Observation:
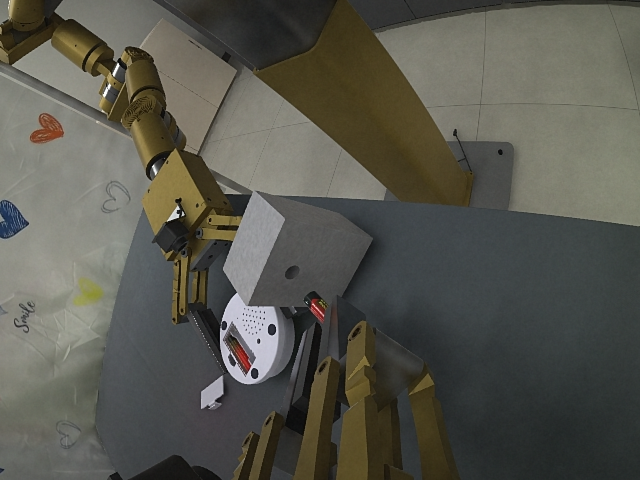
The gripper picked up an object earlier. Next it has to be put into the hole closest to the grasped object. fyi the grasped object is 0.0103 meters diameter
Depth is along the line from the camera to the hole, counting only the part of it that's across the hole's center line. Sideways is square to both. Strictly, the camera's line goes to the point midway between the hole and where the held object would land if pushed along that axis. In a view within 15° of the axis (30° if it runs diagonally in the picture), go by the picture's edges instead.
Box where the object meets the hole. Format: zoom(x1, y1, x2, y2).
zoom(260, 240, 360, 340)
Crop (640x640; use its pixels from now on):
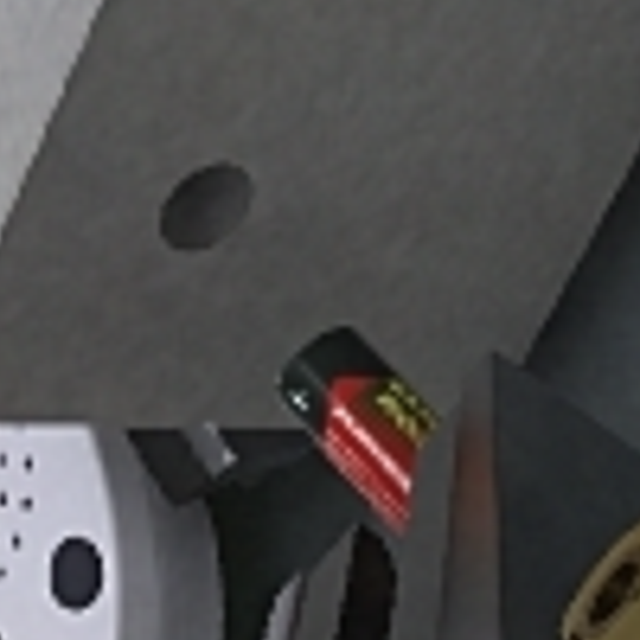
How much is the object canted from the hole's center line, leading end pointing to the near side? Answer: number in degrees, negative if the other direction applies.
12
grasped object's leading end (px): (309, 355)
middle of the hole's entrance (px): (206, 208)
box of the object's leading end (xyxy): [267, 317, 350, 393]
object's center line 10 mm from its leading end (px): (373, 425)
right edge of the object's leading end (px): (348, 320)
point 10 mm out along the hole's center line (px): (256, 263)
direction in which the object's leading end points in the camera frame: [-0.63, -0.59, 0.50]
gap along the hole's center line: 20.1 mm
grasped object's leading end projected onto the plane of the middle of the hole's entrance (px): (206, 240)
